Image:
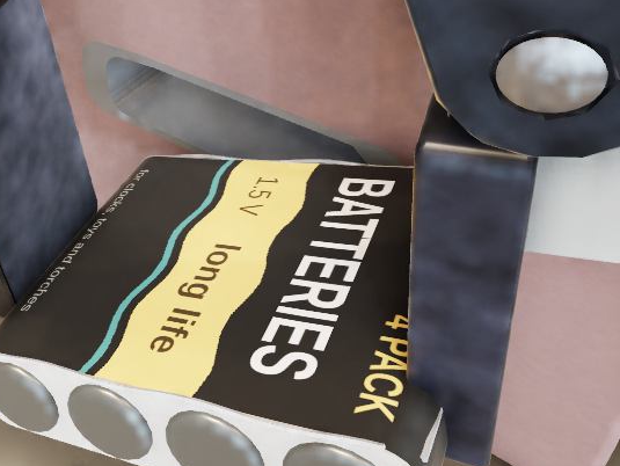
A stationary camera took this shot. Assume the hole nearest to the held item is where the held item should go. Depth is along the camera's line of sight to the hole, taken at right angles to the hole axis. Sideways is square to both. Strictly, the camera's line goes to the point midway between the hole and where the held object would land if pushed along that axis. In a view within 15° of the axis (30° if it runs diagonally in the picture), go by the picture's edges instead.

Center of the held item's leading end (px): (297, 192)
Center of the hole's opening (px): (220, 127)
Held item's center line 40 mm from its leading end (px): (169, 415)
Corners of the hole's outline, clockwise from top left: (104, 48), (371, 153), (361, 221), (110, 107)
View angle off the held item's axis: 37 deg
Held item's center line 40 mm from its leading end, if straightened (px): (85, 395)
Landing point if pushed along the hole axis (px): (327, 163)
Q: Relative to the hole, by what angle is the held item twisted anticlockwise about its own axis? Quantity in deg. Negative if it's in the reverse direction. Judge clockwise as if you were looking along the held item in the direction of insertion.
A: 14
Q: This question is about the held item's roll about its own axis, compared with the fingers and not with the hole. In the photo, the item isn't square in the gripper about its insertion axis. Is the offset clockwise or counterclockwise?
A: Counterclockwise
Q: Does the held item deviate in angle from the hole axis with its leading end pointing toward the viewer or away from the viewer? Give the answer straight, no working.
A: Away
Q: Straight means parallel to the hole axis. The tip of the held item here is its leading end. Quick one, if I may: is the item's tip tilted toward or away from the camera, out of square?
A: Away
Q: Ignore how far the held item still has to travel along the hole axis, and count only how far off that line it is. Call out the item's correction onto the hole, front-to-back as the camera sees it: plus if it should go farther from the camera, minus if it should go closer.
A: +10.7 mm
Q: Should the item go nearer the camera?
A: No
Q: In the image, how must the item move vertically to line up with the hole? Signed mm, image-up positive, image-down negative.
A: +13.6 mm
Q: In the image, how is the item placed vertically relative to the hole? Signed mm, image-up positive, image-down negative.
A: -13.6 mm
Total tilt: 16 deg
